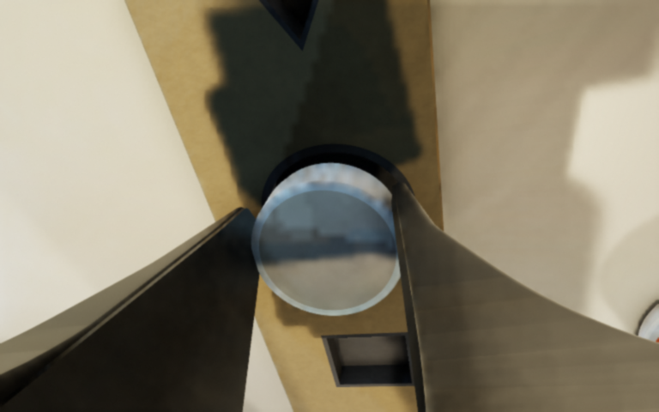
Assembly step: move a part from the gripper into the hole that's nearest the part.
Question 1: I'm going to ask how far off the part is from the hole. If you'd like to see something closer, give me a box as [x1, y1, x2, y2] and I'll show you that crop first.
[200, 90, 430, 320]
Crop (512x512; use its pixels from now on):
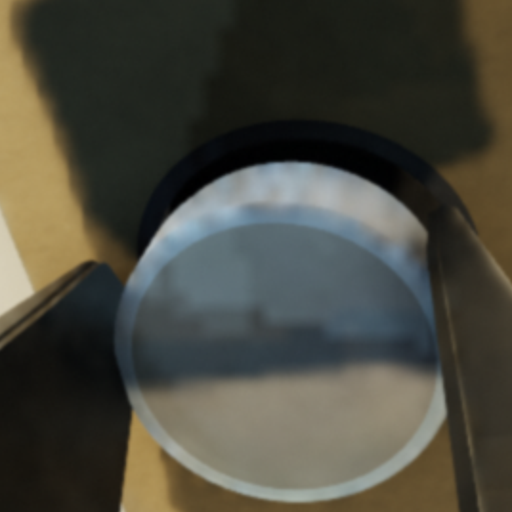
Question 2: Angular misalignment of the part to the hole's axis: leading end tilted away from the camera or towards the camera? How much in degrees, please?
Away, 11 degrees
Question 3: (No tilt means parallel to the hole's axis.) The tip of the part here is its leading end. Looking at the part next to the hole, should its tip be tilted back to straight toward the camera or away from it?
Its tip should be tilted back toward the camera.
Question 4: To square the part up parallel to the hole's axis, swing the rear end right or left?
Right
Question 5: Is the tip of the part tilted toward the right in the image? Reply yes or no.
yes
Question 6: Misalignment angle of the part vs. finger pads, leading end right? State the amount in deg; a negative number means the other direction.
1
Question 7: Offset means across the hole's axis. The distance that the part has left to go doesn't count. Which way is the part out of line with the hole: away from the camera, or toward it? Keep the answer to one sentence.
It is out of line toward the camera.
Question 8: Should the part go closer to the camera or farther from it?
Farther
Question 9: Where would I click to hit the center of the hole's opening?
(307, 273)
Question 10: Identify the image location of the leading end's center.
(297, 305)
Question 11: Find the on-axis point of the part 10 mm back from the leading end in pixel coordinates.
(286, 345)
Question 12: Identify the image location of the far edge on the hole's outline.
(290, 384)
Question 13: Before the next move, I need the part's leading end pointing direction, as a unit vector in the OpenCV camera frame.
[0.13, -0.42, 0.90]
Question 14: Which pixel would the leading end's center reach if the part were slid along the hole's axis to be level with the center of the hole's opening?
(304, 256)
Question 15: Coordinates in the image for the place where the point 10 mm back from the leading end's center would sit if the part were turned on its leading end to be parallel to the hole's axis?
(288, 358)
